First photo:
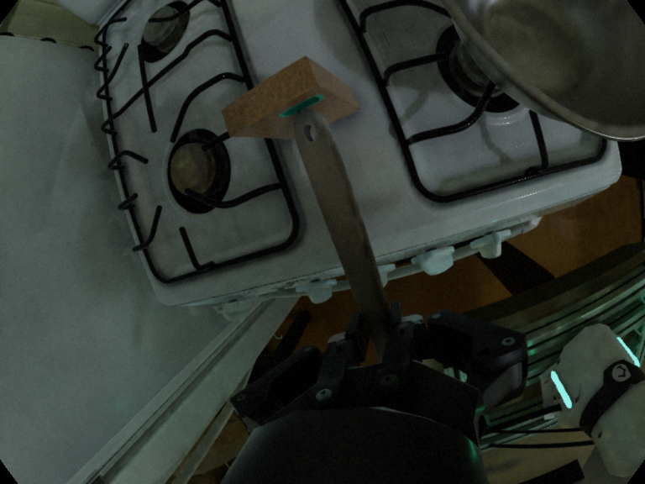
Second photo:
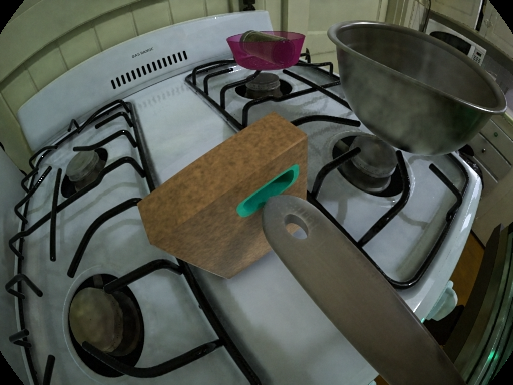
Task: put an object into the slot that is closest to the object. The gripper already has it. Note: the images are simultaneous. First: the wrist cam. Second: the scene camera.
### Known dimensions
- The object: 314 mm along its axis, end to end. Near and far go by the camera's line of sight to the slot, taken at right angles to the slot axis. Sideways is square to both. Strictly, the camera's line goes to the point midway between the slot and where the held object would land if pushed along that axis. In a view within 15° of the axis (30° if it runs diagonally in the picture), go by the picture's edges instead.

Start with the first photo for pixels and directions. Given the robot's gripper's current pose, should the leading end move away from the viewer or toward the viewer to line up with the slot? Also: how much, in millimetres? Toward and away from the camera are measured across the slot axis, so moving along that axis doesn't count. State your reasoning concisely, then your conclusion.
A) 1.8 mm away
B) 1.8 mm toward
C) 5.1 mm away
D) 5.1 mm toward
The first photo: leading end at (303, 110), slot at (301, 106)
The second photo: leading end at (270, 201), slot at (270, 191)
Let g be the gap along the axis, d the offset away from the first photo's camera, and s the offset to the right in the first photo
s ≈ 0.5 mm
In the first photo it looks 2.9 mm out along the axis: 0.94 g + 0.33 d = 2.9
In the second photo it looks -2.6 mm across the axis (right is positive): -0.59 d + 0.81 s = -2.6
Solving: g = 1.3 mm, d = 5.1 mm
So: D

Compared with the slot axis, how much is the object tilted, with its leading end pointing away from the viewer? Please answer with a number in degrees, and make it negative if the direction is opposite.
1

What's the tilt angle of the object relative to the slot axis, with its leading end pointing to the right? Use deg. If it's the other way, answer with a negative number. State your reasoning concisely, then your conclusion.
Leading end at (303, 110)
50 mm back along its center line: (330, 184)
If it were straight, that would be at (331, 184)
The difference has a component of 0.7 px to the left
At about 1.64 px/mm, that's 0.7 / 1.64 = 0.4 mm
Its tail end leans asin(0.4 / 50) = 0° that way
So: 0

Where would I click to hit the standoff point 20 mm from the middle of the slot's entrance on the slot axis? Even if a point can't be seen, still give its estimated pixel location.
(312, 135)

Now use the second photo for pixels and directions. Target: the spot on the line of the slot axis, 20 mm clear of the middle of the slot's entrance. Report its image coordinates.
(303, 228)

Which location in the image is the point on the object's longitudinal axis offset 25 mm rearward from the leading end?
(311, 247)

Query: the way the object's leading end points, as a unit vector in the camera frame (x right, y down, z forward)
[-0.56, -0.64, 0.53]

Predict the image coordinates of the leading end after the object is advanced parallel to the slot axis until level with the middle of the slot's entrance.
(268, 199)

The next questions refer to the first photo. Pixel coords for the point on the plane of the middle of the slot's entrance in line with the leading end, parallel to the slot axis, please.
(303, 108)
